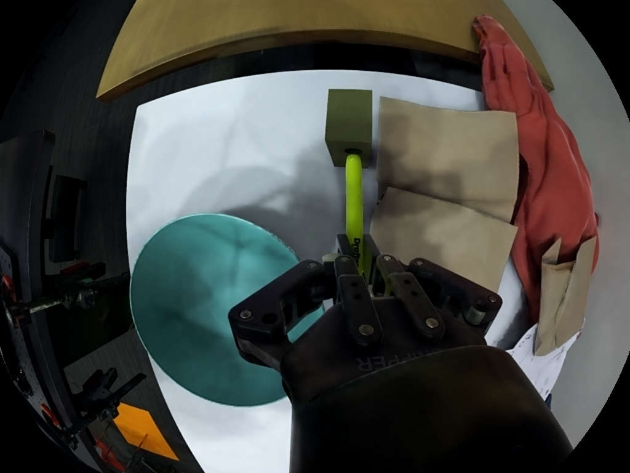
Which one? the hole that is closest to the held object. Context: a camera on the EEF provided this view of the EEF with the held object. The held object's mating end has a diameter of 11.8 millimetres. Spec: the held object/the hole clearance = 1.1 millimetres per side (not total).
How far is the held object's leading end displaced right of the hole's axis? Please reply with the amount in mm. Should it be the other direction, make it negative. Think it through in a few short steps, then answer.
Leading end at (353, 155), hole at (353, 151)
Gap along the axis ≈ 5.1 mm
Pushed straight in, it lands at (353, 149)
Its miss has a component of 0.3 px right
Scale that way ≈ 1.31 px/mm
Offset = 0.3 / 1.31 = 0.2 mm
=> 0.2
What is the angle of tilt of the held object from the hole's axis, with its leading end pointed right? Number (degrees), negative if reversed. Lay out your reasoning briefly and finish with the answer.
Leading end at (353, 155)
50 mm back along its center line: (354, 222)
If it were straight, that would be at (349, 221)
The difference has a component of 5.8 px right
At about 1.38 px/mm, that's 5.8 / 1.38 = 4.2 mm
Its rear end leans asin(4.2 / 50) = 5° that way, so its leading end points left
=> -5
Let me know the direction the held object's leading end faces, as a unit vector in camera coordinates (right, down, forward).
[0.00, -1.00, 0.00]
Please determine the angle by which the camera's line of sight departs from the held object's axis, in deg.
70 deg
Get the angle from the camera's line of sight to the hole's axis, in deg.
70 deg
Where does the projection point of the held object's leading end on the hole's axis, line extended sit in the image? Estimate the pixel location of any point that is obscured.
(352, 157)
